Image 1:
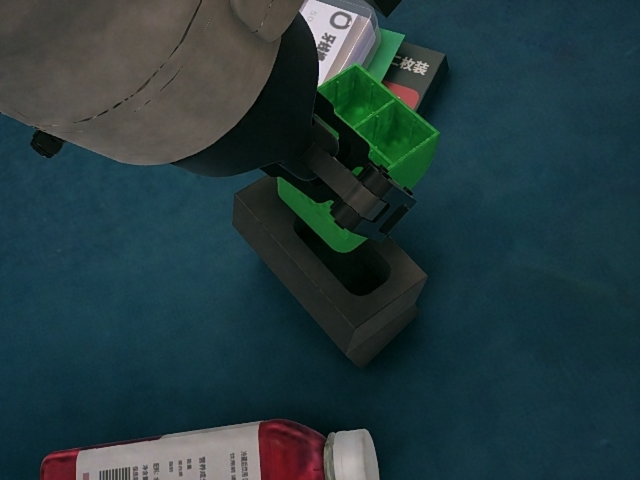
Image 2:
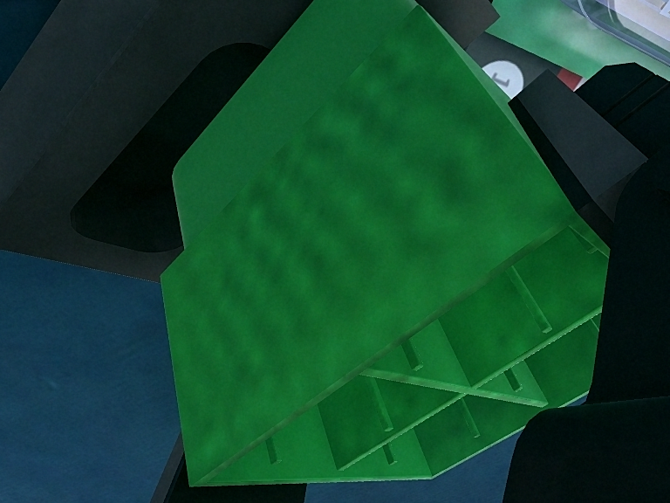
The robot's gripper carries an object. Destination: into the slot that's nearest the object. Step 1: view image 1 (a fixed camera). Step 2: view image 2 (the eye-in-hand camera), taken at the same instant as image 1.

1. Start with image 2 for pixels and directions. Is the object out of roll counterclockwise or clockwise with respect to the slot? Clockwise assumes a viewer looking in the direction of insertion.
counterclockwise

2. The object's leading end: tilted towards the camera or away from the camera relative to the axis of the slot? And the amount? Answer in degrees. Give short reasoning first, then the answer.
If it were straight, the object would be seen about 46° from end-on
It's seen about 40° from end-on
Its tail end leans 46 - 40 = 6° towards the camera, so its leading end points away from the camera
=> away, 6°

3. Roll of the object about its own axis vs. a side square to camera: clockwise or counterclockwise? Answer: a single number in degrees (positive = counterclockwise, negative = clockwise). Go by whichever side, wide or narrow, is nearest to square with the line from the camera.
29

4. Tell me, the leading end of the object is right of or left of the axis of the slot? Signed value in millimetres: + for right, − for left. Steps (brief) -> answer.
Leading end at (299, 115), slot at (195, 166)
Gap along the axis ≈ 2.5 mm
Pushed straight in, it lands at (296, 106)
Its miss has a component of 114.6 px right
Scale that way ≈ 4.94 px/mm
Offset = 114.6 / 4.94 = 23.2 mm
=> 23.2

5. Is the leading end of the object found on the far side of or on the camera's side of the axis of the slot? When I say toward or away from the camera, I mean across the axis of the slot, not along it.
camera's side

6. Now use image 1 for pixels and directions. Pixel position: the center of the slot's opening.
(341, 247)

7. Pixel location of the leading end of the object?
(324, 209)

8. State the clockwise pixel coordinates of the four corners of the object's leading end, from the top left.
(271, 189), (308, 163), (379, 230), (341, 258)

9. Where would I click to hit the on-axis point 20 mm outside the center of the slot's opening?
(347, 228)

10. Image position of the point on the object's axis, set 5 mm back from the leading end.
(325, 204)

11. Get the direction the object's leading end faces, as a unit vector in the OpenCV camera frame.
[-0.03, 0.51, 0.86]

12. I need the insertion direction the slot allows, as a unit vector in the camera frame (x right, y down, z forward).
[-0.12, 0.52, 0.85]

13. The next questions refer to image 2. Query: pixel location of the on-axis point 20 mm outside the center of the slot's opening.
(213, 243)

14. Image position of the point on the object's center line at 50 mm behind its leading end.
(389, 329)

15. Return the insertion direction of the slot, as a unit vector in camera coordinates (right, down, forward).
[-0.31, -0.81, 0.50]

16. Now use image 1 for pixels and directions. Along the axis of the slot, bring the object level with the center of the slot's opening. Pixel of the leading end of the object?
(324, 211)

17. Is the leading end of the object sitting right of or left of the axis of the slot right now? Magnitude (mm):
left, 14.2 mm
